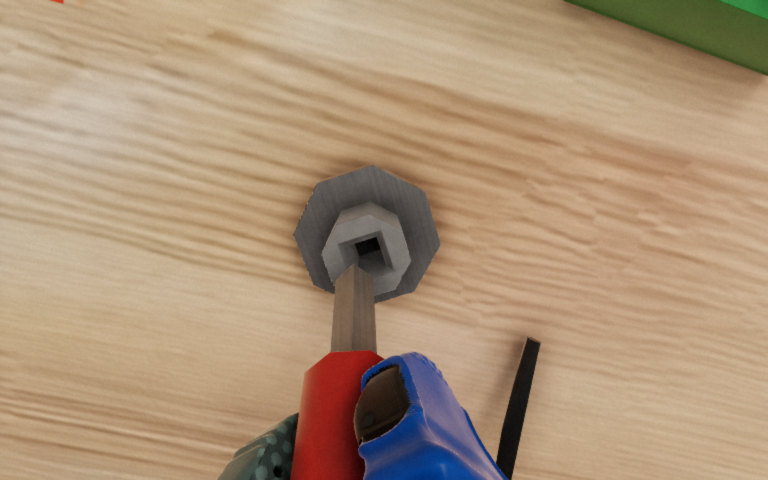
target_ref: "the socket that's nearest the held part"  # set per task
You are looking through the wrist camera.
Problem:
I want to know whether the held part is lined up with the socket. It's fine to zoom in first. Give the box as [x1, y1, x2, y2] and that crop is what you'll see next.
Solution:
[260, 180, 430, 350]
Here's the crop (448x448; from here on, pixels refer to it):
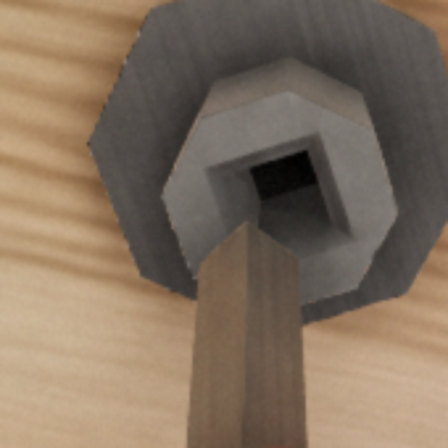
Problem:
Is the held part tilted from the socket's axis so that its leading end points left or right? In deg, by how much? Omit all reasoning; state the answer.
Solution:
Left, 4°
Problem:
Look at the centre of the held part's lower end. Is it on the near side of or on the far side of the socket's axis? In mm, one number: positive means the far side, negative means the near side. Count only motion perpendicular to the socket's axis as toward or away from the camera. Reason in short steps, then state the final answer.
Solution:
Leading end at (249, 251), socket at (280, 205)
Gap along the axis ≈ 5.0 mm
Pushed straight in, it lands at (251, 235)
Its miss has a component of 32.9 px to the far side
Scale that way ≈ 8.66 px/mm
Offset = 32.9 / 8.66 = 3.8 mm
=> 3.8
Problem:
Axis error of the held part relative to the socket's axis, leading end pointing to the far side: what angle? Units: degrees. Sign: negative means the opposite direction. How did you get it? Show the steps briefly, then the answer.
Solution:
If it were straight, the held part would be seen about 20° from end-on
It's seen about 39° from end-on
Its rear end leans 39 - 20 = 19° to the far side, so its leading end points to the near side
=> -19
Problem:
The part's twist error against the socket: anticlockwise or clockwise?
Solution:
The twist error is anticlockwise.
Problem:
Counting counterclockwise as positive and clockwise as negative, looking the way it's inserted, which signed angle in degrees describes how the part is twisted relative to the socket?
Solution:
29°
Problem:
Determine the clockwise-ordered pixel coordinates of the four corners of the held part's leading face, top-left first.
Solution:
(201, 253), (246, 213), (297, 249), (252, 287)
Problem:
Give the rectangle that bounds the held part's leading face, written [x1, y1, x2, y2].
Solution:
[201, 213, 297, 287]
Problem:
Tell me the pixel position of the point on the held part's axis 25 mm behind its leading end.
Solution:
(247, 434)
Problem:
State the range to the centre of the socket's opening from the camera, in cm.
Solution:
11.7 cm
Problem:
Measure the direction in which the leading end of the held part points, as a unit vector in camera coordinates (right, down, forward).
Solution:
[-0.05, -0.56, 0.83]
